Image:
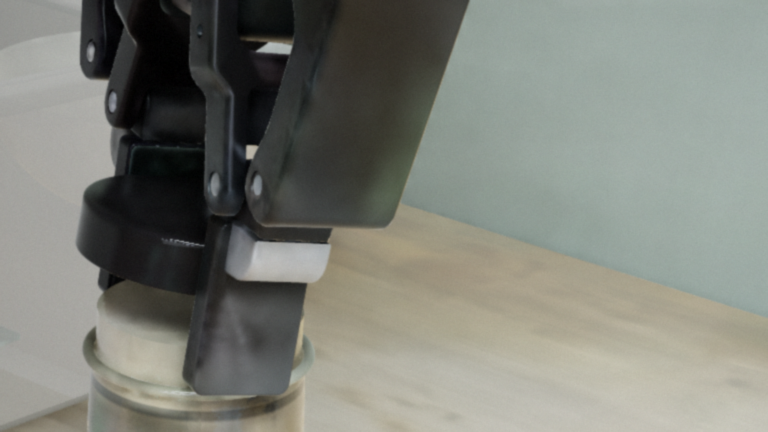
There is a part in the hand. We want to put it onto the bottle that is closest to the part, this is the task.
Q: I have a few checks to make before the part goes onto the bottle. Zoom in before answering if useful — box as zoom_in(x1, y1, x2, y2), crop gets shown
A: zoom_in(0, 72, 360, 432)
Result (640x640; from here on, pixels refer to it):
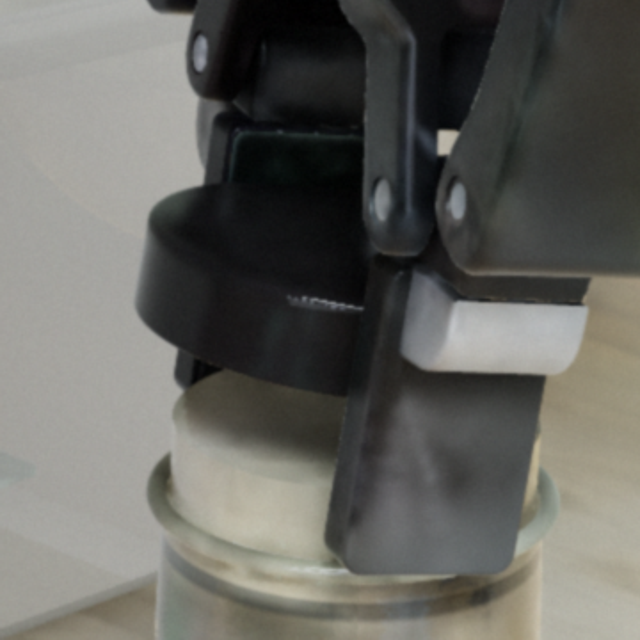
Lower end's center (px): (338, 332)
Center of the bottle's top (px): (357, 418)
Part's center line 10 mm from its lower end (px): (352, 254)
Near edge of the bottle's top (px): (354, 489)
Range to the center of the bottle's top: 48.1 cm
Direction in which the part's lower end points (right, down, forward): [-0.19, 0.95, 0.26]
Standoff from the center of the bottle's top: 11.5 mm
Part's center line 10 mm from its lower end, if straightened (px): (342, 254)
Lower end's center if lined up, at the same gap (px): (360, 330)
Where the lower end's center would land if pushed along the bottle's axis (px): (335, 421)
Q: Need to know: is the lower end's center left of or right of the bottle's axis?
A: Left
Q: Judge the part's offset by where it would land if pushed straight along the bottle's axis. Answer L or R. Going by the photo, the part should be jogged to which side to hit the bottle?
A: R
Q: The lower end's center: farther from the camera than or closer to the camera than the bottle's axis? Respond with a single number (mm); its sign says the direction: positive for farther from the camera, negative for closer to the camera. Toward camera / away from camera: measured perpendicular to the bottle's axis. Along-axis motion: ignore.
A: -1.3
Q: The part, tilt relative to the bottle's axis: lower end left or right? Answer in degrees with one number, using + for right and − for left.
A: -7
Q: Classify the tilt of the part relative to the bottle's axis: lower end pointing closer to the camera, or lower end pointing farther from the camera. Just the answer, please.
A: Closer
